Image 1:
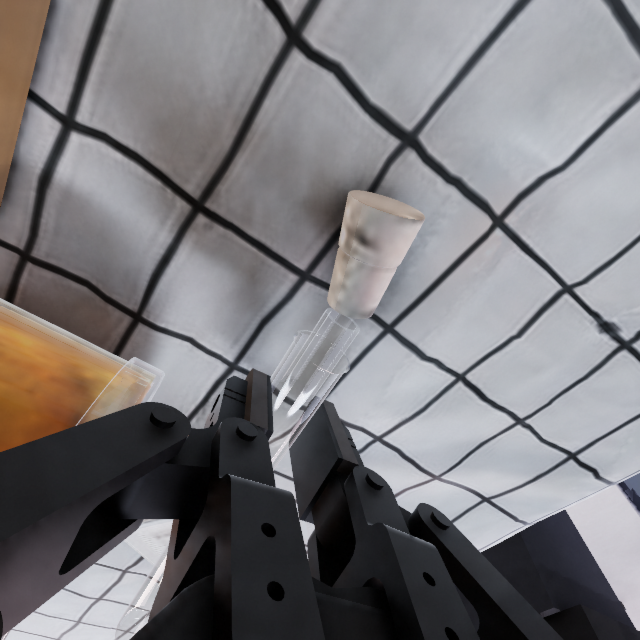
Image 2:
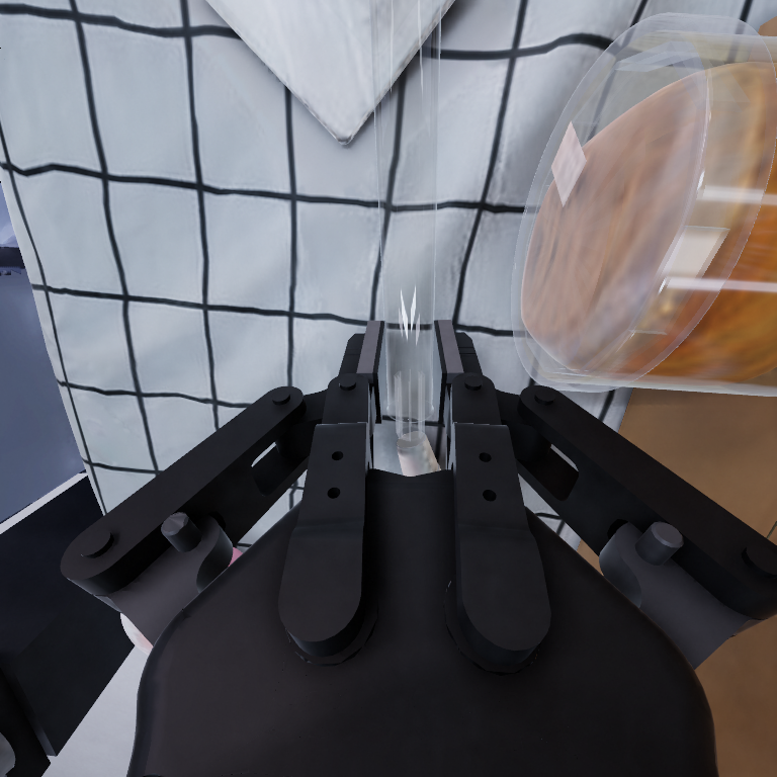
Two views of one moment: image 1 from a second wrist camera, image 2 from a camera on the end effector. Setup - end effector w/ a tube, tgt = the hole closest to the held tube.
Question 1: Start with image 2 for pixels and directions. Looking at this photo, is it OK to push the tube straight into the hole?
No. Swing the tube's rear end 14° to the left and 8° away from the viewer, pivoting on its leading end. Shift the tube 1 mm to the left and 2 mm away from the viewer. Then push it straight in.
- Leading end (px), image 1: [343, 320]
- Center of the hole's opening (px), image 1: [349, 306]
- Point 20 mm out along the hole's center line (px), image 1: [331, 356]
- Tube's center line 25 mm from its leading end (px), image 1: [303, 378]
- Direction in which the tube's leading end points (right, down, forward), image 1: [0.50, -0.79, -0.36]
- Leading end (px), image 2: [410, 433]
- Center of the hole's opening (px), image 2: [410, 439]
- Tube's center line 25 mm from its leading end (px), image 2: [409, 384]
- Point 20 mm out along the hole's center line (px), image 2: [398, 401]
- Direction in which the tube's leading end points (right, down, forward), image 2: [0.04, 0.88, 0.46]
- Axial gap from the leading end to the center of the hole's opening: 4 mm
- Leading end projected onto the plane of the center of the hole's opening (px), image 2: [412, 440]
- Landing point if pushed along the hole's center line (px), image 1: [347, 308]
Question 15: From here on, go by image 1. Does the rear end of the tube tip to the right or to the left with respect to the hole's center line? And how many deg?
13° left
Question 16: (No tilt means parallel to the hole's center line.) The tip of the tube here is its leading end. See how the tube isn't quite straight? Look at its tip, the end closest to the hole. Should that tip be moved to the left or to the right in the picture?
Left
